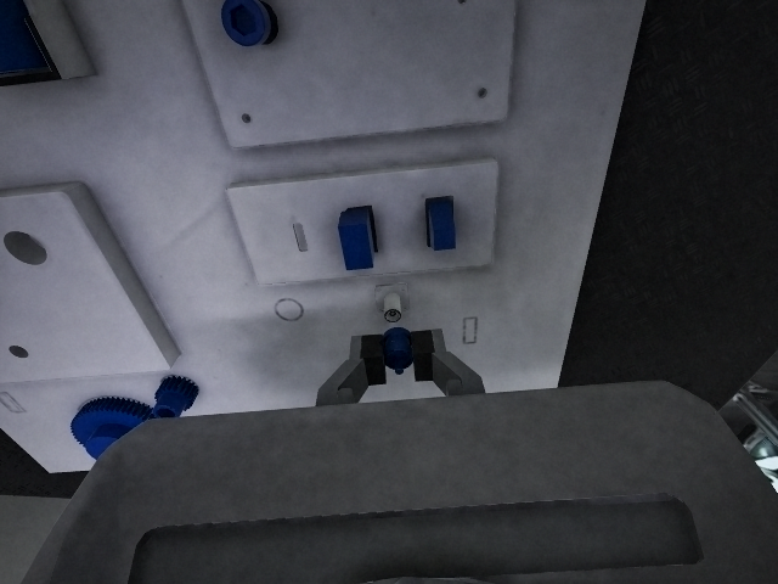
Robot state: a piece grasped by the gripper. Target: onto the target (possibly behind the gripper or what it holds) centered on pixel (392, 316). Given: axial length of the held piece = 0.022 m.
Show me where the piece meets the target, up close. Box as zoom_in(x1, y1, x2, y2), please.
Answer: zoom_in(340, 270, 470, 400)
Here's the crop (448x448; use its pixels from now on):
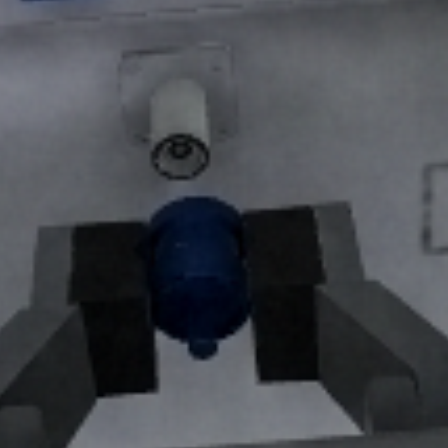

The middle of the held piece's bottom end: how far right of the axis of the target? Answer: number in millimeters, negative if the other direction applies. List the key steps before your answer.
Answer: Leading end at [196, 233], target at [180, 159]
Gap along the axis ≈ 11.5 mm
Pushed straight on, it lands at [193, 181]
Its miss has a component of 12.3 px right
Scale that way ≈ 6.79 px/mm
Offset = 12.3 / 6.79 = 1.8 mm
=> 1.8

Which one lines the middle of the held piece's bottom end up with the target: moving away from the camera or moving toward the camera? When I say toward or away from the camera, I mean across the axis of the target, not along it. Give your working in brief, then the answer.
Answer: Leading end at [196, 233], target at [180, 159]
Gap along the axis ≈ 11.5 mm
Pushed straight on, it lands at [193, 181]
Its miss has a component of 23.0 px away from the camera
Scale that way ≈ 5.32 px/mm
Offset = 23.0 / 5.32 = 4.3 mm
=> toward

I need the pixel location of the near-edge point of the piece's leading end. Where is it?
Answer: [194, 193]

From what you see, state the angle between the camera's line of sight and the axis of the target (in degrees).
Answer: 38°

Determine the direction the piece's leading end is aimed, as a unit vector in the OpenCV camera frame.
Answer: [-0.02, -0.58, 0.81]

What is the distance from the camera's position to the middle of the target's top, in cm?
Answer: 19.1 cm

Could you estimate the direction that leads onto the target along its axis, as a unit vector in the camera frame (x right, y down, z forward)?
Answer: [-0.01, -0.57, 0.82]
